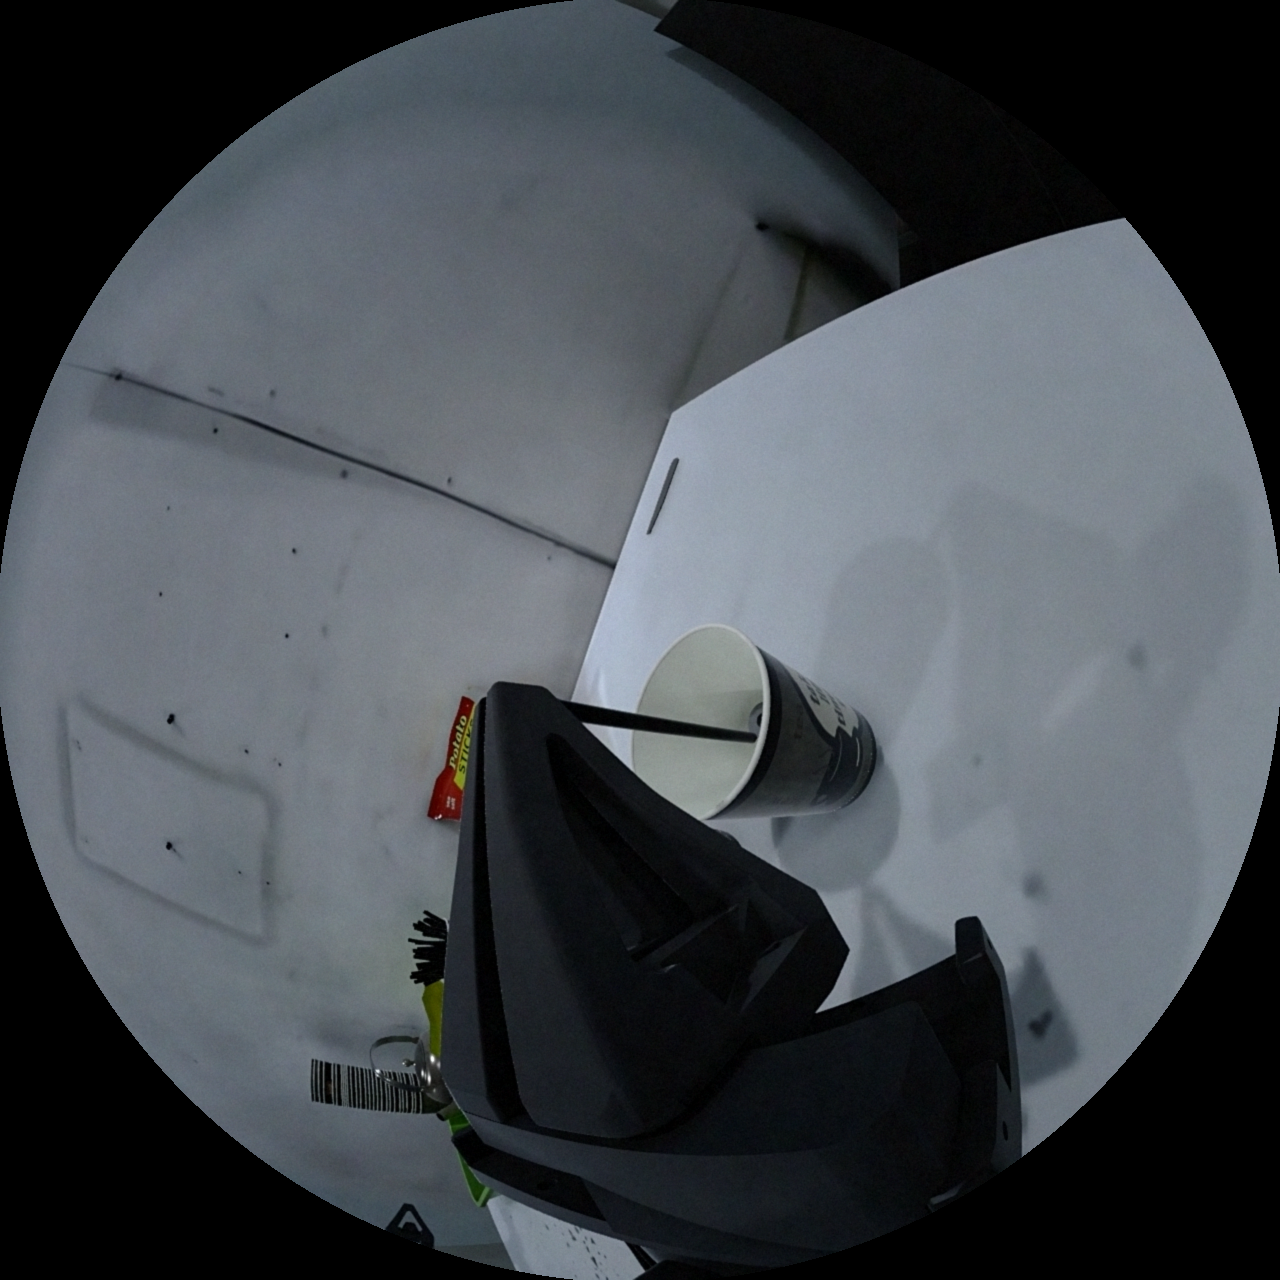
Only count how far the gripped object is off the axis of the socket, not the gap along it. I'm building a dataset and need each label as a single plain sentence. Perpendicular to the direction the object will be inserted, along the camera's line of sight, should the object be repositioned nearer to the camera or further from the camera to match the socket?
It should be repositioned further from the camera.

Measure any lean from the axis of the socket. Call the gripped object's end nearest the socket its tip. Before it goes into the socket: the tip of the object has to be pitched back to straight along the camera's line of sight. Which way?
Toward the lens

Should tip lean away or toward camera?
toward

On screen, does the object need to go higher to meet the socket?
Yes

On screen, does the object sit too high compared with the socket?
No

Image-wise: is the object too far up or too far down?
Too far down

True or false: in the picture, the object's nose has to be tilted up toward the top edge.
False

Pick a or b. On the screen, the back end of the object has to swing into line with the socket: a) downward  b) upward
b

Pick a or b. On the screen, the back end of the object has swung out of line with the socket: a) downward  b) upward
a
